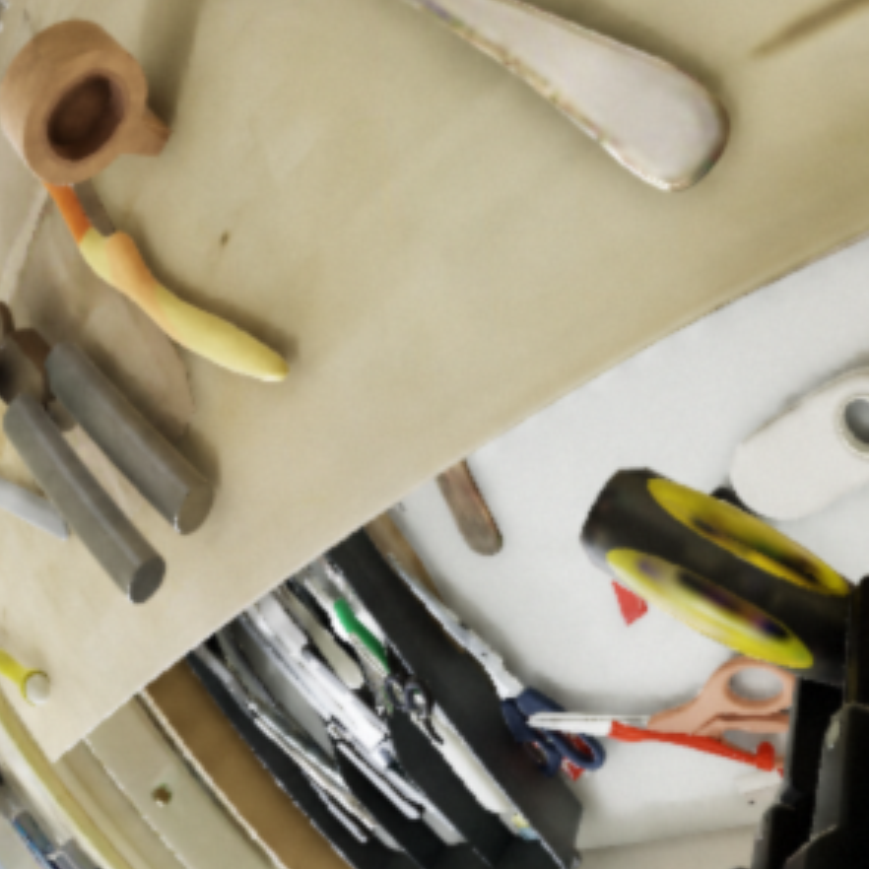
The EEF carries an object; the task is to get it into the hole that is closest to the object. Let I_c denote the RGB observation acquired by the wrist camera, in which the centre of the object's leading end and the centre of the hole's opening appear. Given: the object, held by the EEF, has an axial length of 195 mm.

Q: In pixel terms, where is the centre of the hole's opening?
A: [86, 118]
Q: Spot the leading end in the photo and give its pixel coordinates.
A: [596, 503]
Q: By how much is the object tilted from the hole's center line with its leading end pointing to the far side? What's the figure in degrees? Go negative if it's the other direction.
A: +6
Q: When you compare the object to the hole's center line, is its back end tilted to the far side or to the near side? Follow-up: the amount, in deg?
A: 6° to the near side
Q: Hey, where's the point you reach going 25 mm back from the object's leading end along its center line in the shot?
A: [700, 561]
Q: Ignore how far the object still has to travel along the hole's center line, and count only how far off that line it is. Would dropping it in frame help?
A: Yes
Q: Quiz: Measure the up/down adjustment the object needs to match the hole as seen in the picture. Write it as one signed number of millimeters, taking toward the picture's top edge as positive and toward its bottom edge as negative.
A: -14.7 mm
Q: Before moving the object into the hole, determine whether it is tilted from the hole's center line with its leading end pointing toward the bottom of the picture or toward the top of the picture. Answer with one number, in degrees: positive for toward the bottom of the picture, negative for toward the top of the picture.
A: +9
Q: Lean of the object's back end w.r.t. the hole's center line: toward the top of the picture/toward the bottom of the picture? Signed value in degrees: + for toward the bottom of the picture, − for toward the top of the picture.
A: -9
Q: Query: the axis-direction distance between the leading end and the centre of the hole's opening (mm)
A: 180.0
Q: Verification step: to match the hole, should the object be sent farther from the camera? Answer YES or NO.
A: NO
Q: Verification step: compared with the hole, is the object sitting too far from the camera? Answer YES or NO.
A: YES
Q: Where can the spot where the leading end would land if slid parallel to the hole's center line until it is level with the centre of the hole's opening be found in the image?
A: [148, 107]
